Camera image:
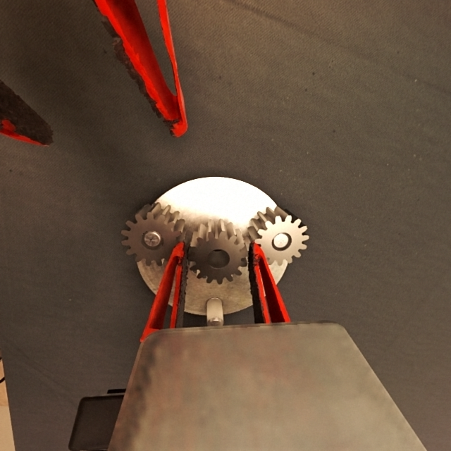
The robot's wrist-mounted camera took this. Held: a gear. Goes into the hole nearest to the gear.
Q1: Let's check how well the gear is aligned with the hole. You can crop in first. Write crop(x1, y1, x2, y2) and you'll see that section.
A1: crop(150, 140, 320, 310)
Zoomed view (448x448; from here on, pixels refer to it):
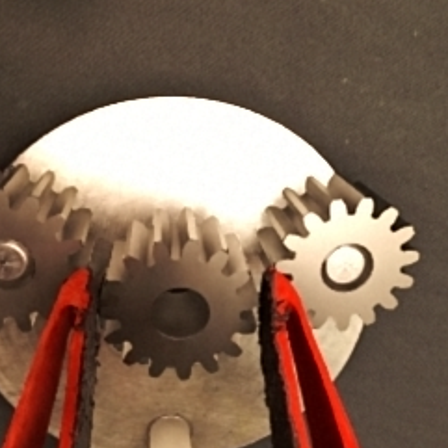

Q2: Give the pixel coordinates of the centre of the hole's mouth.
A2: (172, 305)

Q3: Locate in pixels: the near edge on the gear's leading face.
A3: (170, 205)

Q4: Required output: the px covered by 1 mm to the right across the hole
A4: 3.0

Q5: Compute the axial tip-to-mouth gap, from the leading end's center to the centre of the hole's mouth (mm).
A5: 11.0 mm

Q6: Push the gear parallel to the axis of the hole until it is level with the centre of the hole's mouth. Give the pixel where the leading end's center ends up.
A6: (175, 256)

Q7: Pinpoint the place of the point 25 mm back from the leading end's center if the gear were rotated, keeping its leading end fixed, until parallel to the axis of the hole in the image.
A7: (182, 312)

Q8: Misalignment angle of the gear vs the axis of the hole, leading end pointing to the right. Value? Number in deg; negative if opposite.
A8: 1

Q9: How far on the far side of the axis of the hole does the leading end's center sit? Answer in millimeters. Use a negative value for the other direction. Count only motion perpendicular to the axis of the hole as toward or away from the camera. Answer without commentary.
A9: -18.0

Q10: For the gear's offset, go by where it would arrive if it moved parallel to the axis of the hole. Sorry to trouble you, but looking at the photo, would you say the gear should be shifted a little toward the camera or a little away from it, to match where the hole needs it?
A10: away
